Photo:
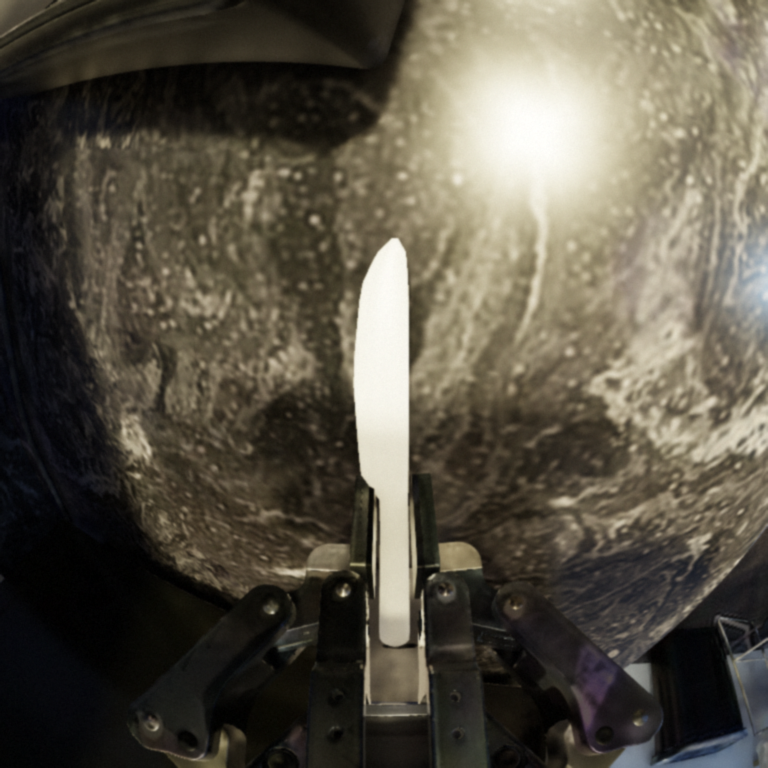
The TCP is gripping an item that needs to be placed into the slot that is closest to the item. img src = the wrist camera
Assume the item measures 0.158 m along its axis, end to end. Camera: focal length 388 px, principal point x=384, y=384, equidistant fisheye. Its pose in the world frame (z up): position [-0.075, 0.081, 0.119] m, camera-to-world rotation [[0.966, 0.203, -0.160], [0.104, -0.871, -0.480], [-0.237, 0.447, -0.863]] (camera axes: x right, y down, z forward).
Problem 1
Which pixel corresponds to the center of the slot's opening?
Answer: x=399, y=646

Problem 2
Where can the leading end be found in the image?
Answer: x=394, y=645

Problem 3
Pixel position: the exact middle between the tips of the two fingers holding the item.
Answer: x=393, y=490

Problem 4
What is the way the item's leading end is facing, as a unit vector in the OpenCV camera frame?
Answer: [0.04, 0.96, 0.26]

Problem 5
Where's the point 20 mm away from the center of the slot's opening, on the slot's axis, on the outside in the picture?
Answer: x=396, y=626

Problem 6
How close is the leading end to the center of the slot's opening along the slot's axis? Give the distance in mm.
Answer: 0.8 mm

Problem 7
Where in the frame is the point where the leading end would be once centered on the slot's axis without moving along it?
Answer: x=399, y=645

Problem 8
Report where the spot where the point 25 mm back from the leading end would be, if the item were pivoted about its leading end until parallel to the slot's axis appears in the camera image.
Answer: x=389, y=619

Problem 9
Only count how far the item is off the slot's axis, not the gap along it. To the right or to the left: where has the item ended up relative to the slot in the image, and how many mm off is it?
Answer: To the left, 2.1 mm

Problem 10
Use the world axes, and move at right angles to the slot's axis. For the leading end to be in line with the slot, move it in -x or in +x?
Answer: +x

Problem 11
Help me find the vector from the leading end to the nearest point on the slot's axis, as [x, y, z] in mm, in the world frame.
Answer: [2.1, 0.4, -0.3]

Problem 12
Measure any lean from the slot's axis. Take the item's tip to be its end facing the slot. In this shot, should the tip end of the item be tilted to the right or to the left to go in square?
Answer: It should be tilted to the right.

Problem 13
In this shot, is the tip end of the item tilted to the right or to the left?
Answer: It's tilted to the left.

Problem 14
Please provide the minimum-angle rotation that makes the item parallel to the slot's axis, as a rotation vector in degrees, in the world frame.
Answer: [11, 2, 1]

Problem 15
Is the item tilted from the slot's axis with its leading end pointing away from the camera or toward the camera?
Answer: Toward

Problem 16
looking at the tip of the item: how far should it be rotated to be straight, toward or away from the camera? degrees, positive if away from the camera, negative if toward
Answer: +10°

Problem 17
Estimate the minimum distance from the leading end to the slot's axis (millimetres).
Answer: 2.2
